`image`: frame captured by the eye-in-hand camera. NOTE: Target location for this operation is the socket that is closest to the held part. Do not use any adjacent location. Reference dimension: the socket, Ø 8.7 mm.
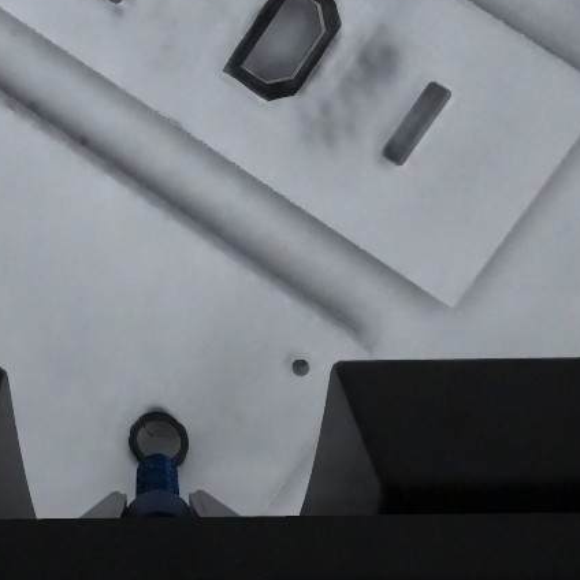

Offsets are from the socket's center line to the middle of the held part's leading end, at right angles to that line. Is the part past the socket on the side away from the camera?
Yes
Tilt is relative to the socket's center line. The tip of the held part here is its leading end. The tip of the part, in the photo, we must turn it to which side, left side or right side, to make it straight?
right
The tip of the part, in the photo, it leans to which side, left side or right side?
left
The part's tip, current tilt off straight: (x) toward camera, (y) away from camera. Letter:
y
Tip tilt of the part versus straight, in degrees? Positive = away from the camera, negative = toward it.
+6.2°
